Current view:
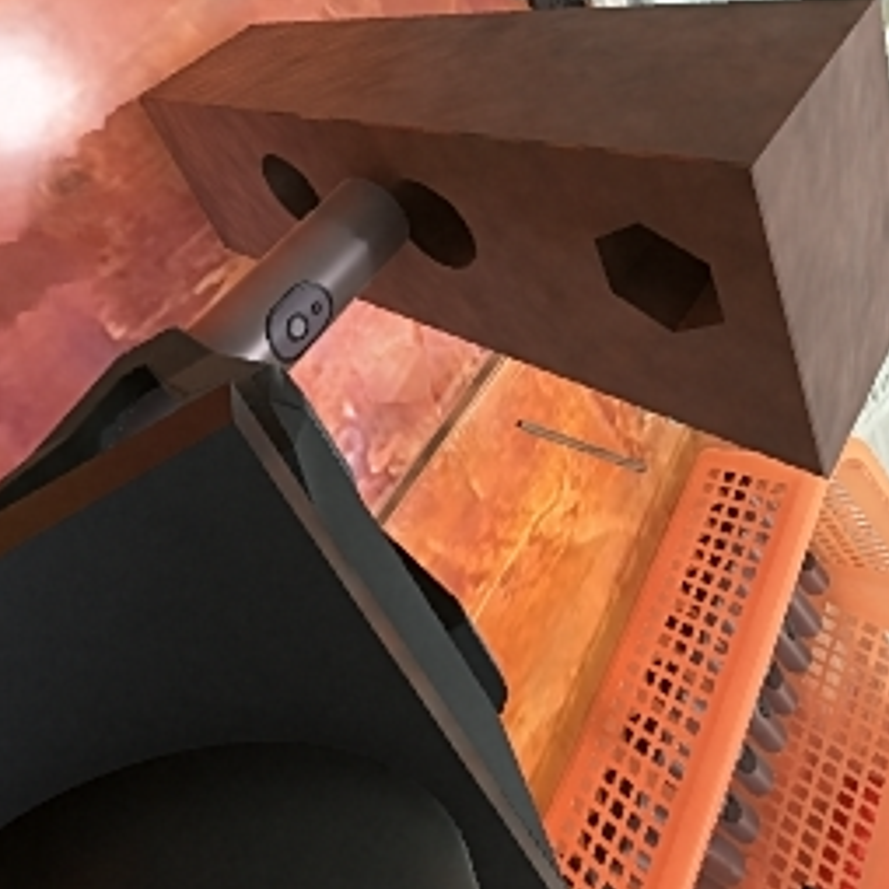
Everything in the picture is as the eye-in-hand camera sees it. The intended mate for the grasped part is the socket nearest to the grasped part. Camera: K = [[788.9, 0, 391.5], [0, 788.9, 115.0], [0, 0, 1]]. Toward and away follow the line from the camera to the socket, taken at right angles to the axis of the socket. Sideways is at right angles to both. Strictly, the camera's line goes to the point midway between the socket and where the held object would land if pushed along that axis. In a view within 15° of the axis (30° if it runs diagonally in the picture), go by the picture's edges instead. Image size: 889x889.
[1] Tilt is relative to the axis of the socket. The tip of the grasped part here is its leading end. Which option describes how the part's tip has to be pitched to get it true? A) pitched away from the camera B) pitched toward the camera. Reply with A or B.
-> B
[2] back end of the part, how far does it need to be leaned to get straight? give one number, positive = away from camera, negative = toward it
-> +6°
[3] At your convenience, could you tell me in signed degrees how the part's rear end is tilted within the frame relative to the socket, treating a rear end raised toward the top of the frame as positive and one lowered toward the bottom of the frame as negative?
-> -3°
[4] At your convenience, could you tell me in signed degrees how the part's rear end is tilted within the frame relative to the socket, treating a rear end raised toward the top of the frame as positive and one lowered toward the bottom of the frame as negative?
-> -3°
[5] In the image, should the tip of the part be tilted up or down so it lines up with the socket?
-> down
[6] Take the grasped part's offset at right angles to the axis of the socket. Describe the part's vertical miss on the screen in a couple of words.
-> Too far up
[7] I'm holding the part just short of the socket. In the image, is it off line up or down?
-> up
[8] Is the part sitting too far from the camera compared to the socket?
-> Yes
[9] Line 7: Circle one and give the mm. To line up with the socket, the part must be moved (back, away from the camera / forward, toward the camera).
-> Forward, toward the camera, 10 mm
